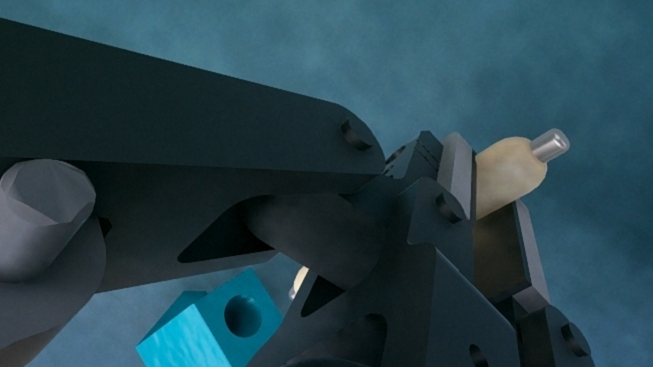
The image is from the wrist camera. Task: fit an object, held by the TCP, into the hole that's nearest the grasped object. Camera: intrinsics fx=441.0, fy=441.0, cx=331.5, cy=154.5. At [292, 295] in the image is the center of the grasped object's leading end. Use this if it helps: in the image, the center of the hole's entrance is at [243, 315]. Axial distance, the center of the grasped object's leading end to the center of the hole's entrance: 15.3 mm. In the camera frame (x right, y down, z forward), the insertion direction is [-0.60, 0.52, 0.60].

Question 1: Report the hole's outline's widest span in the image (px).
43 px

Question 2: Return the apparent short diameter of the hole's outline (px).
37 px

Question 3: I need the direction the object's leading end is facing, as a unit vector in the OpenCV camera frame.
[-0.61, 0.52, 0.60]

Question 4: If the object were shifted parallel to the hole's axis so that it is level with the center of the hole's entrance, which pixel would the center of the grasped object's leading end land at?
[268, 309]

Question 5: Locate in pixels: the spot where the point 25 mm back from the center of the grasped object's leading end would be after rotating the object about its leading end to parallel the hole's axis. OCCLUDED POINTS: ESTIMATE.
[337, 268]

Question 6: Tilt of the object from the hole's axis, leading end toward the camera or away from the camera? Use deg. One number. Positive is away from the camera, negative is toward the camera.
-0.5

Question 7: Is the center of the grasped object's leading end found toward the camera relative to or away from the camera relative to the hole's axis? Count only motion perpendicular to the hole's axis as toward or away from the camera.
Away
